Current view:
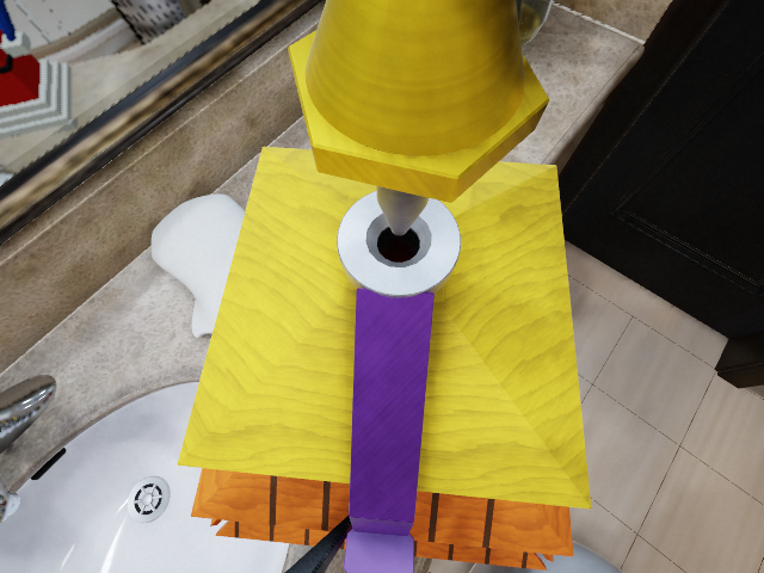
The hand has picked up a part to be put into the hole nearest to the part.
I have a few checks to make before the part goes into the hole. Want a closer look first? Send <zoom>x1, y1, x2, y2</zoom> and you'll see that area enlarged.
<zoom>270, 130, 480, 340</zoom>
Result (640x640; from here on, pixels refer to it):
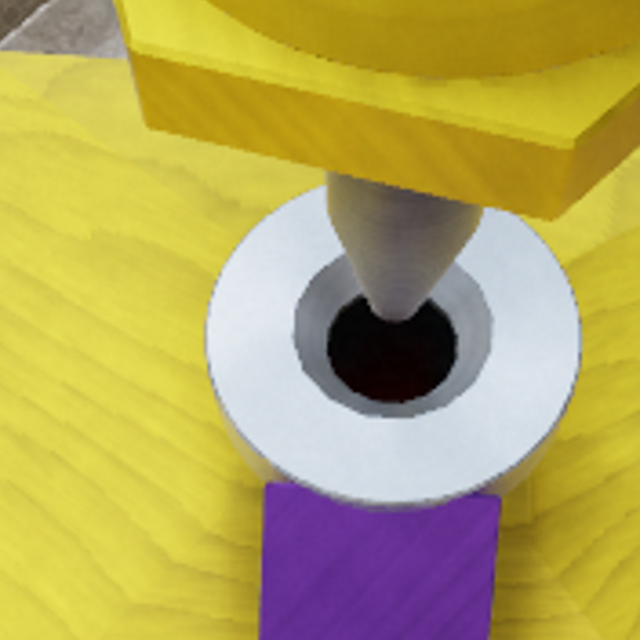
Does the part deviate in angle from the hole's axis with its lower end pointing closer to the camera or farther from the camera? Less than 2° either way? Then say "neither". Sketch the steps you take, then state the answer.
If it were straight, the part would be seen about 31° from end-on
It's seen about 32° from end-on
Its back end leans 32 - 31 = 1° farther from the camera, so its lower end points closer to the camera
Answer: neither
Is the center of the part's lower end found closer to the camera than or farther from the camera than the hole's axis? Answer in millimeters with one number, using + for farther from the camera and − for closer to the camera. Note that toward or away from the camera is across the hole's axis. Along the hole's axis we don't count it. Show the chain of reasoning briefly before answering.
Lower end at (394, 299), hole at (392, 328)
Gap along the axis ≈ 7.5 mm
Pushed straight in, it lands at (391, 349)
Its miss has a component of 21.6 px closer to the camera
Scale that way ≈ 11.16 px/mm
Offset = 21.6 / 11.16 = 1.9 mm
Answer: -1.9
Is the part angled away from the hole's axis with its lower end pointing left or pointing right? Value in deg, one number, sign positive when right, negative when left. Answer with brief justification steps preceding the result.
Lower end at (394, 299)
20 mm back along its center line: (413, 112)
If it were straight, that would be at (405, 115)
The difference has a component of 8.0 px right
At about 17.77 px/mm, that's 8.0 / 17.77 = 0.5 mm
Its back end leans asin(0.5 / 20) = 1° that way, so its lower end points left
Answer: -1
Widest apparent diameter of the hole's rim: 184 px
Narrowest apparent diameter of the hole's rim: 161 px
